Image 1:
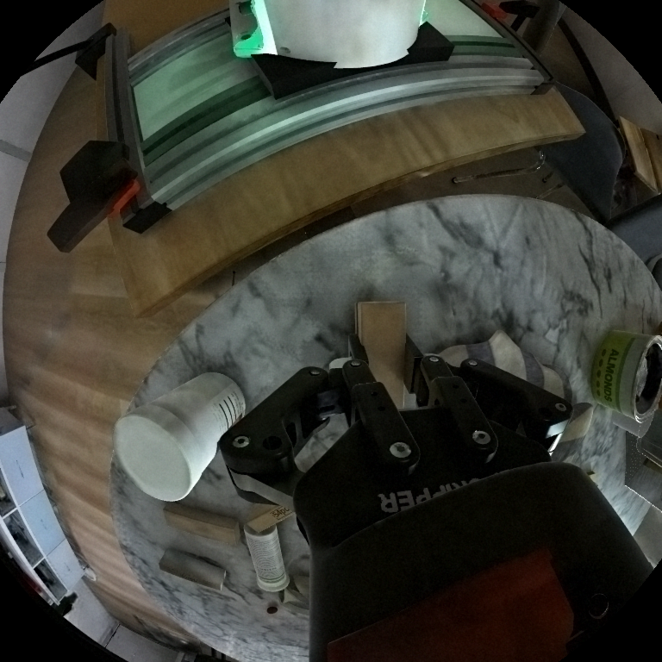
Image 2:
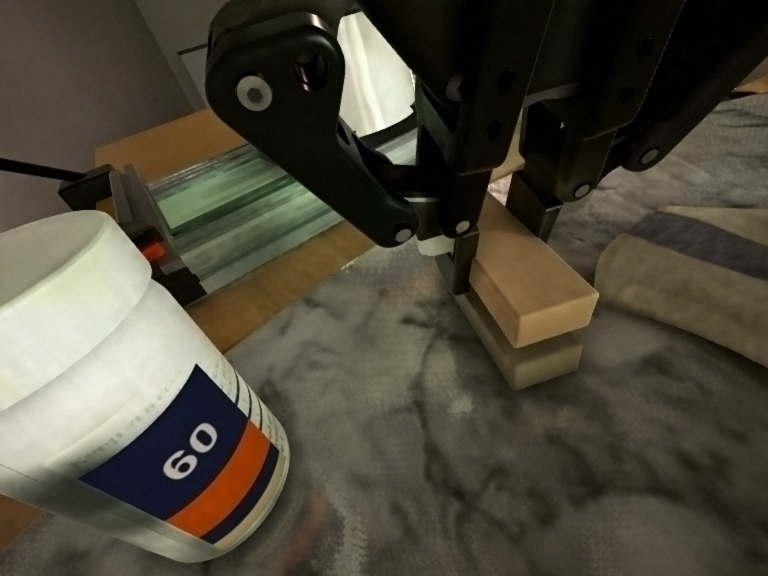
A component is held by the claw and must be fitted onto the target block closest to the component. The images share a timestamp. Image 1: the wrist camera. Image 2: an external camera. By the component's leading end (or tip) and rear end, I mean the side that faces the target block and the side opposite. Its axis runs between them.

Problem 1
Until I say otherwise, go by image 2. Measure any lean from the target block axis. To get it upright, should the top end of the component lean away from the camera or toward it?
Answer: away
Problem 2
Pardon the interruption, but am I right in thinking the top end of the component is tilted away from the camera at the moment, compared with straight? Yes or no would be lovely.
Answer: No
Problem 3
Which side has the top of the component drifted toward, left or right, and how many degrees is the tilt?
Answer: Right, 3°
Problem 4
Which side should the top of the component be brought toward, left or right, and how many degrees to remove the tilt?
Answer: Left, 3°
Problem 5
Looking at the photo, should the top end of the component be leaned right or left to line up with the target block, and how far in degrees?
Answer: Left, 3°
